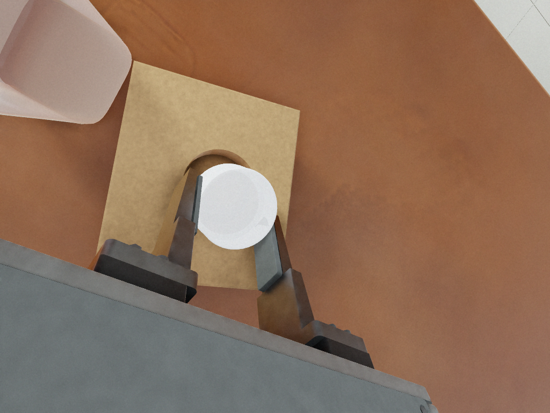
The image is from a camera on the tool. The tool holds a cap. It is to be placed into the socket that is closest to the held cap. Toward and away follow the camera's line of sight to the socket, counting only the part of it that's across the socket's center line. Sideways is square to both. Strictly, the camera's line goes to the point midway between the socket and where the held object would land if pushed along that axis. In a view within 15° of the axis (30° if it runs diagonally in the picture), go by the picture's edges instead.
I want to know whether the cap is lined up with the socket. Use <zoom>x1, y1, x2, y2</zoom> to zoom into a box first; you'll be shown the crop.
<zoom>130, 110, 360, 340</zoom>
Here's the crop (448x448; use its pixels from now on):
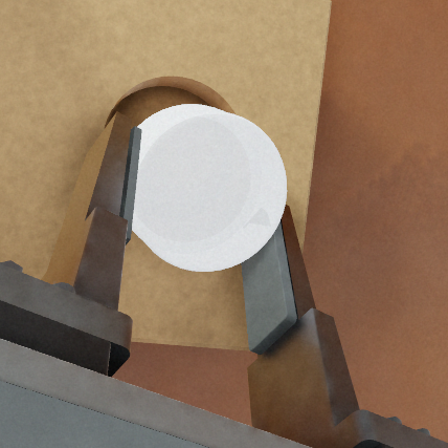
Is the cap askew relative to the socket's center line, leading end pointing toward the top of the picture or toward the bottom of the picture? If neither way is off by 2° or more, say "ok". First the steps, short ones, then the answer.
Leading end at x=191, y=180
20 mm back along its center line: x=214, y=194
If it were straight, that would be at x=212, y=171
The difference has a component of 20.7 px toward the bottom of the picture
At about 4.19 px/mm, that's 20.7 / 4.19 = 4.9 mm
Its tail end leans asin(4.9 / 20) = 14° that way, so its leading end points toward the top of the picture
Answer: Up
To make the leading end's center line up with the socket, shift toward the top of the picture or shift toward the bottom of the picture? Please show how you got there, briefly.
Leading end at x=191, y=180, socket at x=177, y=147
Gap along the axis ≈ 10.4 mm
Pushed straight in, it lands at x=181, y=183
Its miss has a component of 34.4 px toward the bottom of the picture
Scale that way ≈ 3.57 px/mm
Offset = 34.4 / 3.57 = 9.6 mm
Answer: Up
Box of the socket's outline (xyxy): [102, 76, 245, 220]
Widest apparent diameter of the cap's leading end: 152 px
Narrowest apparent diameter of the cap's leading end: 144 px
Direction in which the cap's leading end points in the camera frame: [-0.40, -0.18, 0.90]
